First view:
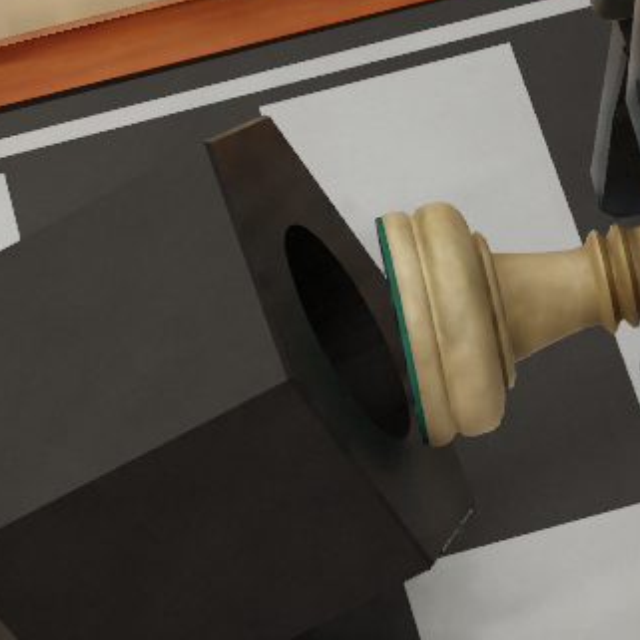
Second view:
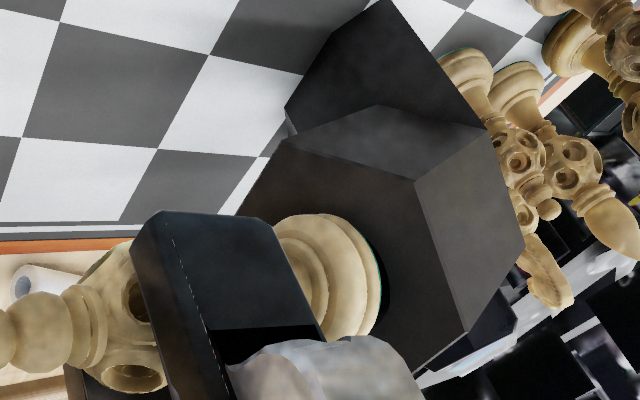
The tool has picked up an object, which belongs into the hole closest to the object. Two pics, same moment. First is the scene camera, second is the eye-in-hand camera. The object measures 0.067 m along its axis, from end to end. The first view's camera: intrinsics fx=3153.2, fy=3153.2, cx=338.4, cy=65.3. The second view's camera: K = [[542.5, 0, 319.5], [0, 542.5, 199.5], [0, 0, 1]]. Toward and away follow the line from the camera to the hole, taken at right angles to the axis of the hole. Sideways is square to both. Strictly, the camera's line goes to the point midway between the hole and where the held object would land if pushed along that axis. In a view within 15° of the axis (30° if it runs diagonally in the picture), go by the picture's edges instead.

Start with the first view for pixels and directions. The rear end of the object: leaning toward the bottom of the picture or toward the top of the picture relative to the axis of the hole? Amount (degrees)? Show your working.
Leading end at (397, 333)
20 mm back along its center line: (564, 294)
If it were straight, that would be at (547, 256)
The difference has a component of 42.6 px toward the bottom of the picture
At about 8.69 px/mm, that's 42.6 / 8.69 = 4.9 mm
Its rear end leans asin(4.9 / 20) = 14° that way, so its leading end points toward the top of the picture
Answer: down, 14 degrees
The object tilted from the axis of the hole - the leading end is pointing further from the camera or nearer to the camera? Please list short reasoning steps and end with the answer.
If it were straight, the object would be seen about 77° from end-on
It's seen about 90° from end-on
Its rear end leans 90 - 77 = 13° further from the camera, so its leading end points nearer to the camera
Answer: nearer
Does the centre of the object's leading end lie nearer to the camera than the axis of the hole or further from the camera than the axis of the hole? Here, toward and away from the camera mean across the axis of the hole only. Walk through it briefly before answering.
The first view: leading end at (397, 333), hole at (348, 329)
The second view: leading end at (329, 280), hole at (330, 275)
Let g be the gap along the axis, d the offset away from the first view's camera, and s the offset downward in the first view
s ≈ 3.0 mm
In the first view it looks 4.8 mm out along the axis: 0.97 g + 0.25 d = 4.8
In the second view it looks 0.6 mm across the axis (down is positive): -0.83 d - 0.56 s = 0.6
Solving: g = 5.7 mm, d = -2.7 mm
Answer: nearer
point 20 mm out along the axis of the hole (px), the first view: (496, 253)
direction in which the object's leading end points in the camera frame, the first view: [-0.97, 0.23, 0.00]
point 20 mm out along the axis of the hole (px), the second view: (275, 319)
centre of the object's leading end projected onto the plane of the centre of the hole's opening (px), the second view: (343, 269)
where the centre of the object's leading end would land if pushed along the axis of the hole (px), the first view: (354, 355)
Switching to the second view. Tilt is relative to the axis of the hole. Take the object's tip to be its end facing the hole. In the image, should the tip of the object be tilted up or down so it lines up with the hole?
up
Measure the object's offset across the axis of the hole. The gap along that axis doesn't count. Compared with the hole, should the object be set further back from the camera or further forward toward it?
Further back
